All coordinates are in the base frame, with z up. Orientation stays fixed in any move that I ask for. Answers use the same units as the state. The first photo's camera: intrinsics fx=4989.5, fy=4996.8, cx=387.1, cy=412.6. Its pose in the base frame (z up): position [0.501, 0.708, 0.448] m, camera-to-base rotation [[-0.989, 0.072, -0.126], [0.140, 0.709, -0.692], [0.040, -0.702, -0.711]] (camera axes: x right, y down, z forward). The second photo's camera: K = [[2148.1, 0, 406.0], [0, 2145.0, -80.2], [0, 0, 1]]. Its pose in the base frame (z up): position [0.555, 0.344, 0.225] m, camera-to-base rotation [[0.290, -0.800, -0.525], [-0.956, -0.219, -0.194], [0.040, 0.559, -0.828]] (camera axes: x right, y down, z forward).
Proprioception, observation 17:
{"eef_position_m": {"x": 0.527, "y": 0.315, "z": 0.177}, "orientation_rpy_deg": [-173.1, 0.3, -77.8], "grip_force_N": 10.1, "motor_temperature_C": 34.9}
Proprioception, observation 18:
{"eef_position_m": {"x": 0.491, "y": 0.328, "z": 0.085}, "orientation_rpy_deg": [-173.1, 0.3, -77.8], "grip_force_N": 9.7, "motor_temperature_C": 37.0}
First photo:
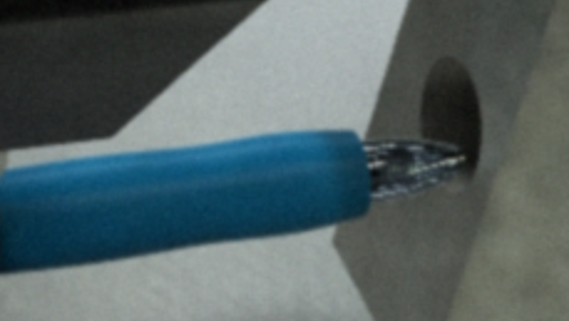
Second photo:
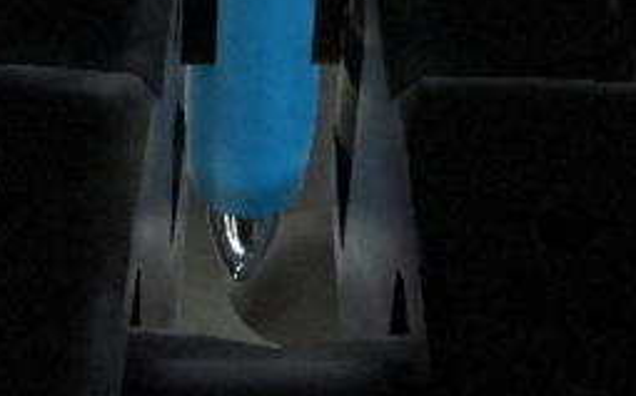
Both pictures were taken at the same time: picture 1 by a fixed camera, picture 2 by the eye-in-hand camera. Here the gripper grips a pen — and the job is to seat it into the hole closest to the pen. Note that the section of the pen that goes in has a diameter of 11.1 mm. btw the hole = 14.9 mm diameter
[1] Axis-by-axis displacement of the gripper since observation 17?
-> {"x": -0.036, "y": 0.013, "z": -0.092}
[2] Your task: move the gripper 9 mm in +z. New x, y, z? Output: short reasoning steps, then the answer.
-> Now at {"x": 0.491, "y": 0.328, "z": 0.085}
Move by {"x": 0.000, "y": 0.000, "z": 0.009}
x: 0.491 + 0.000 = 0.491
y: 0.328 + 0.000 = 0.328
z: 0.085 + 0.009 = 0.094
So: {"x": 0.491, "y": 0.328, "z": 0.094}
